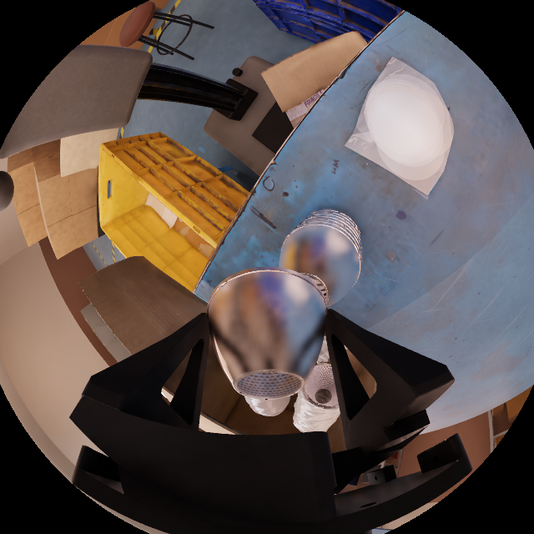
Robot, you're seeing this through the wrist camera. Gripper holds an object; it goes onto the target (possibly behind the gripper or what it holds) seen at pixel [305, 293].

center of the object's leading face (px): (267, 318)
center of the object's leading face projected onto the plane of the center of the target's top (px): (284, 291)
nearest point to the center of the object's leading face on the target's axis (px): (291, 322)

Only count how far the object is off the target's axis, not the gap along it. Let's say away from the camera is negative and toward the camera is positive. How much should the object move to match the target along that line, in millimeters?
+7.5 mm

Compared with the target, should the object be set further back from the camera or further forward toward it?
Further forward

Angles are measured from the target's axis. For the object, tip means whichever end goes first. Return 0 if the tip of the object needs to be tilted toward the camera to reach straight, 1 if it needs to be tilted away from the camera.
0

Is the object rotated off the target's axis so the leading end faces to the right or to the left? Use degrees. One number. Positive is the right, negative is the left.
-25

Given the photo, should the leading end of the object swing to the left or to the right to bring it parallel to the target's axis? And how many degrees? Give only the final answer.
25 degrees right
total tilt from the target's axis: 26 degrees
